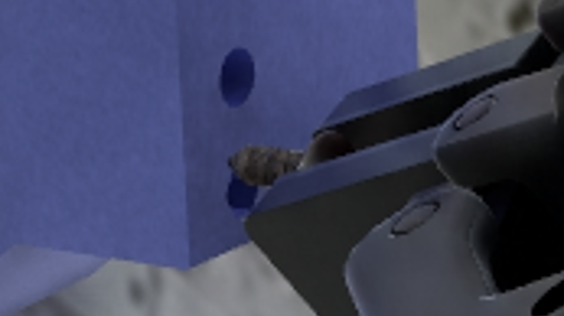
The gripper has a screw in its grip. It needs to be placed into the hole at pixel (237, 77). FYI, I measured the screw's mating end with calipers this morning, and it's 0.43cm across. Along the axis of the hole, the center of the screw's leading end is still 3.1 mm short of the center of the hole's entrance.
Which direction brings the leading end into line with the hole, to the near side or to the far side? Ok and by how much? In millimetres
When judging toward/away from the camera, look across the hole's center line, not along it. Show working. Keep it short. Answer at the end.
Leading end at (230, 161), hole at (237, 77)
Gap along the axis ≈ 3.1 mm
Pushed straight in, it lands at (207, 158)
Its miss has a component of 18.9 px to the near side
Scale that way ≈ 5.36 px/mm
Offset = 18.9 / 5.36 = 3.5 mm
So: Far side, 3.5 mm

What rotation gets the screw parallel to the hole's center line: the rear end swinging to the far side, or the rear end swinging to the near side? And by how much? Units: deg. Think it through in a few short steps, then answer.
If it were straight, the screw would be seen about 55° from end-on
It's seen about 46° from end-on
Its rear end leans 55 - 46 = 9° to the near side, so its leading end points to the far side
So: Far side, 9 deg

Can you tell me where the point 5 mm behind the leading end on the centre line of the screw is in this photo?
(264, 166)

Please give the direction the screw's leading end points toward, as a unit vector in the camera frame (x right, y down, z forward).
[-0.71, -0.10, 0.69]

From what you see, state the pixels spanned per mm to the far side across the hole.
5.3
